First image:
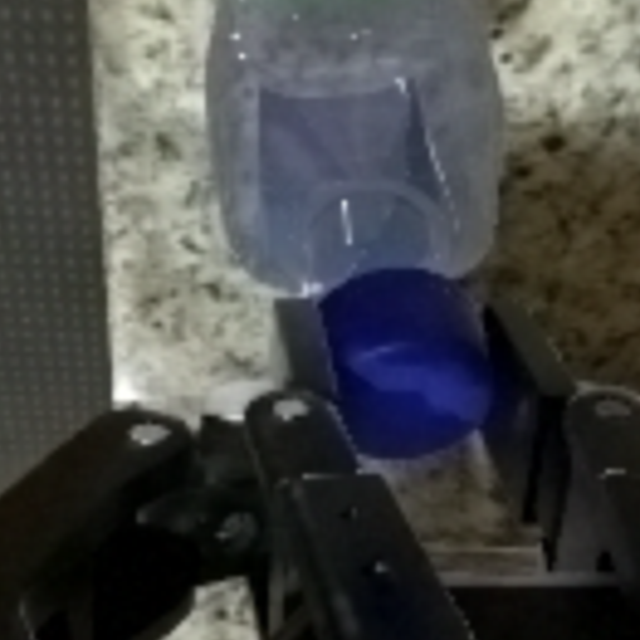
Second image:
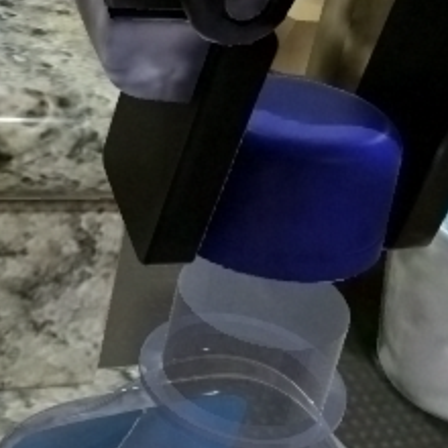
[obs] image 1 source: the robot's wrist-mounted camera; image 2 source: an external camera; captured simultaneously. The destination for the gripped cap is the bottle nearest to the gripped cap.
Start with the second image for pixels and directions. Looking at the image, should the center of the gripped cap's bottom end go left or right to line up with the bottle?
Right
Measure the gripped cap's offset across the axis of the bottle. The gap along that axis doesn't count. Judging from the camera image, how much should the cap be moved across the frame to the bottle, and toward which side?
1.5 mm toward the right
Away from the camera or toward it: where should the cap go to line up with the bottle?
Away from it
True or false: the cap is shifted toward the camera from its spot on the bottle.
True
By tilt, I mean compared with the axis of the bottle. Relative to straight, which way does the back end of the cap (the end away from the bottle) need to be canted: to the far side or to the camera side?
Camera side
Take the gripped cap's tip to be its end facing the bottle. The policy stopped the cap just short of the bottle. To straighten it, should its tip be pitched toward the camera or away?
Its tip should be pitched away from the camera.
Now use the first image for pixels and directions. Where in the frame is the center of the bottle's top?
(375, 294)
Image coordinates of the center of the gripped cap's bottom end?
(392, 333)
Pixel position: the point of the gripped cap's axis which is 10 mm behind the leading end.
(398, 373)
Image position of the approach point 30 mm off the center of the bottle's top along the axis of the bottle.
(389, 406)
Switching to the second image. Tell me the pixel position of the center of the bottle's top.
(265, 296)
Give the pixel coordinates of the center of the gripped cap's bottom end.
(272, 229)
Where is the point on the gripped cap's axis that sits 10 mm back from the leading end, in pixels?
(285, 164)
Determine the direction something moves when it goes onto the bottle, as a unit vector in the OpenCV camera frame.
[-0.23, 0.85, 0.47]
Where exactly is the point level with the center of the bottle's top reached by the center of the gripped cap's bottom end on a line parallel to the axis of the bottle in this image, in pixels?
(254, 298)
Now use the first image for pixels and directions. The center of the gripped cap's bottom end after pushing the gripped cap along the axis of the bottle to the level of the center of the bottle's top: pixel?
(386, 293)
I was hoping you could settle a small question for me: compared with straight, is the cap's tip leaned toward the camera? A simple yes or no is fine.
Yes
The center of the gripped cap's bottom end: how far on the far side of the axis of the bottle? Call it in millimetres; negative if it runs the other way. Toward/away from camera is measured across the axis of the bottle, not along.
0.0
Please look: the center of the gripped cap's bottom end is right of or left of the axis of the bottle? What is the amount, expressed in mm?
2.1 mm right
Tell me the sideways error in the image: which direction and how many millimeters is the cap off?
Right, 2.1 mm
